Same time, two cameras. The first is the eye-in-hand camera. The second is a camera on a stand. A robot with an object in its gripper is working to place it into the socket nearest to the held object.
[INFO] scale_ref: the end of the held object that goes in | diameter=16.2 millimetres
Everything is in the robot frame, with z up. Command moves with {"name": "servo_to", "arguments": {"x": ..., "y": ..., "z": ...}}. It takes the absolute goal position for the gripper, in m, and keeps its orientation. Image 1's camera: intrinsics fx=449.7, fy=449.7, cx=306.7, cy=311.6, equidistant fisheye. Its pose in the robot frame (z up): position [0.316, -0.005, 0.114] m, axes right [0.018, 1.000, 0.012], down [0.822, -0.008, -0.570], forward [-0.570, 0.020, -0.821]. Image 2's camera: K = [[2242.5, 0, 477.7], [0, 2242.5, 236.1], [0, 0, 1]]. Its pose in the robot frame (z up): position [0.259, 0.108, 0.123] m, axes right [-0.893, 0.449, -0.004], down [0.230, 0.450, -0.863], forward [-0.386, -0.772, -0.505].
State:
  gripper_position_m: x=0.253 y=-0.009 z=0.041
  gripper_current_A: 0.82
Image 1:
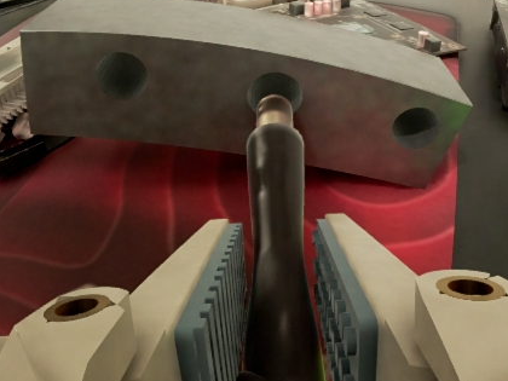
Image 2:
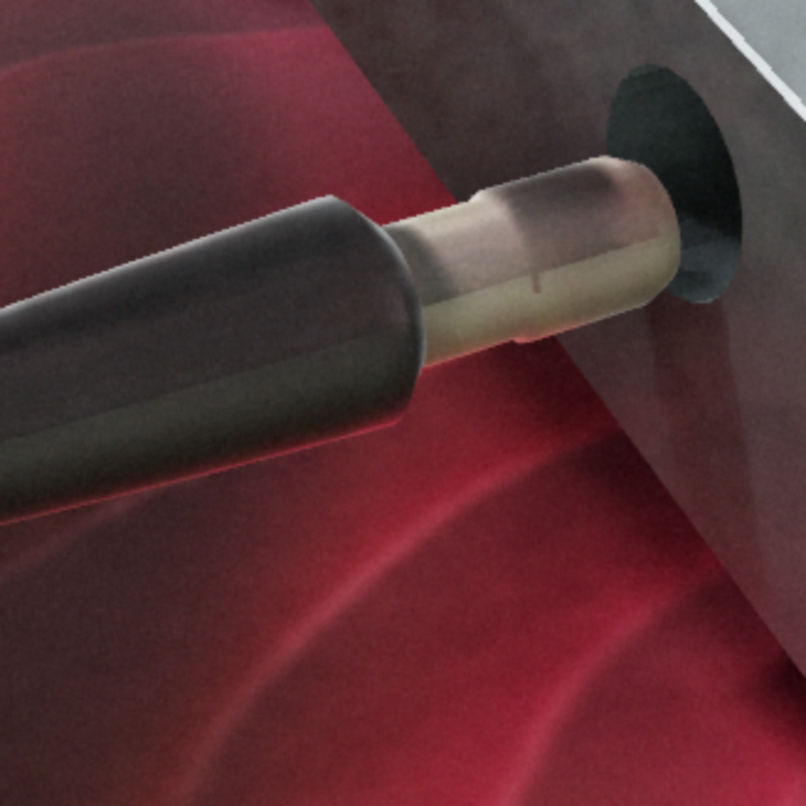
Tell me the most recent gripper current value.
0.82 A
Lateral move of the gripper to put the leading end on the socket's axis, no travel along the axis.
{"name": "servo_to", "arguments": {"x": 0.253, "y": -0.009, "z": 0.044}}
